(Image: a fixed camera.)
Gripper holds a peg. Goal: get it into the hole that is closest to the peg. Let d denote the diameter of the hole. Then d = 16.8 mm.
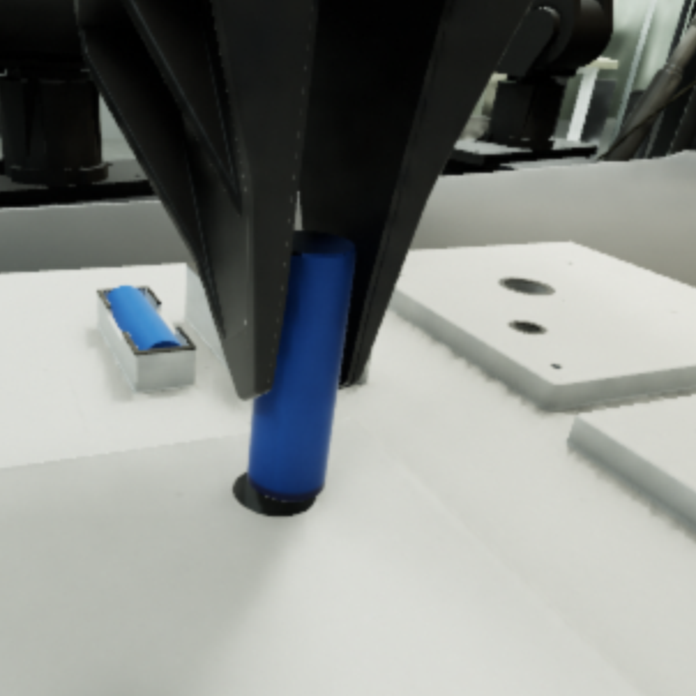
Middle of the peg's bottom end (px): [285, 480]
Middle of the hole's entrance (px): [274, 490]
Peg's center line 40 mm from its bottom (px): [306, 296]
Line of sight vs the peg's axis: 56 degrees
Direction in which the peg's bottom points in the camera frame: [-0.06, 0.89, 0.46]
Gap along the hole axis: 0.3 mm
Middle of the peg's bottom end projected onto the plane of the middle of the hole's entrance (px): [285, 481]
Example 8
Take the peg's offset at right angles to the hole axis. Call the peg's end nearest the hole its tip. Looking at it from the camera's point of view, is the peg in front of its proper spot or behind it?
behind
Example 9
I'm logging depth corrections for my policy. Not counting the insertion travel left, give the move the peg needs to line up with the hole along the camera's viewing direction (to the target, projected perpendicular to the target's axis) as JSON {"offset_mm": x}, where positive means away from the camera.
{"offset_mm": -3.7}
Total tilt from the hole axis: 0 degrees
